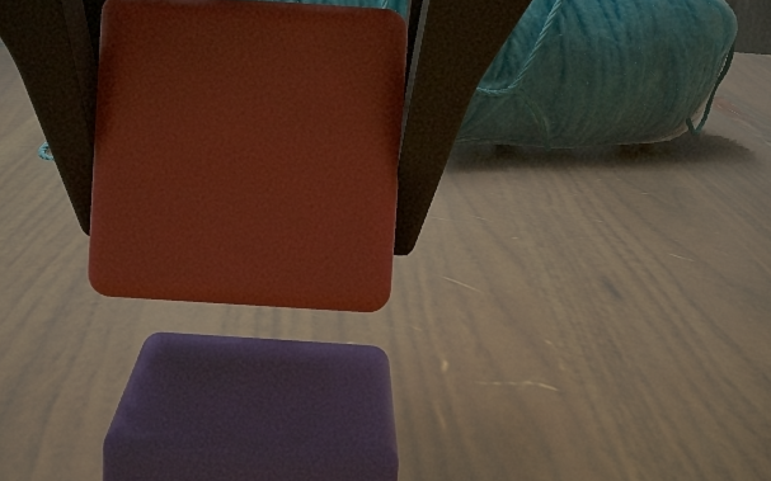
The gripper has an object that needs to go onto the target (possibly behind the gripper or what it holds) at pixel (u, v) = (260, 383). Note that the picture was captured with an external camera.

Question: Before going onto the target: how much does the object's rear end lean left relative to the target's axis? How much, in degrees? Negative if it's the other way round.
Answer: 0

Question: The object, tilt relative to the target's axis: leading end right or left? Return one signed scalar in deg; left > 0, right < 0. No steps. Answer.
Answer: 0

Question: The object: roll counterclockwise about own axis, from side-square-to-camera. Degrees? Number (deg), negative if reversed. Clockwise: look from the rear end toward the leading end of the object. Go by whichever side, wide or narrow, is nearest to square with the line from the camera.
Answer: -4

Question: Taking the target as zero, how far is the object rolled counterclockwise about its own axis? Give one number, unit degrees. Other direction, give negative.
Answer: -1

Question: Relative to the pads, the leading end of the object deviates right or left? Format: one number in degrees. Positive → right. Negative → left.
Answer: 0

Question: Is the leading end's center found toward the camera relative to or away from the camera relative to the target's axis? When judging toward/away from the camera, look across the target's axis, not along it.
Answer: away

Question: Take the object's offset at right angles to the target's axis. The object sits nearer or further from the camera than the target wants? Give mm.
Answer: Further, 2 mm.

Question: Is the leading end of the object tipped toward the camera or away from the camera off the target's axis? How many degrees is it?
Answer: toward, 14°

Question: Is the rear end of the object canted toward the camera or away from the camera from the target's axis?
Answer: away

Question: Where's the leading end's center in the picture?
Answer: (247, 291)

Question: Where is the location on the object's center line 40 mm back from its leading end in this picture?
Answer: (263, 27)

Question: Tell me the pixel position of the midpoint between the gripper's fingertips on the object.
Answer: (251, 230)

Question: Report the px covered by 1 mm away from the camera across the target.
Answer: 2.7

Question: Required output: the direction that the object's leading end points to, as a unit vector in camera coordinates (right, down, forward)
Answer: [-0.06, 1.00, 0.05]

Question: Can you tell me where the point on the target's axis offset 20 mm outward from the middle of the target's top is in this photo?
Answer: (267, 260)

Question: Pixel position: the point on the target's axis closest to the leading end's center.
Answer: (265, 297)

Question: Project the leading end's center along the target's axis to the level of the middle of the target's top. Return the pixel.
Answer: (243, 376)
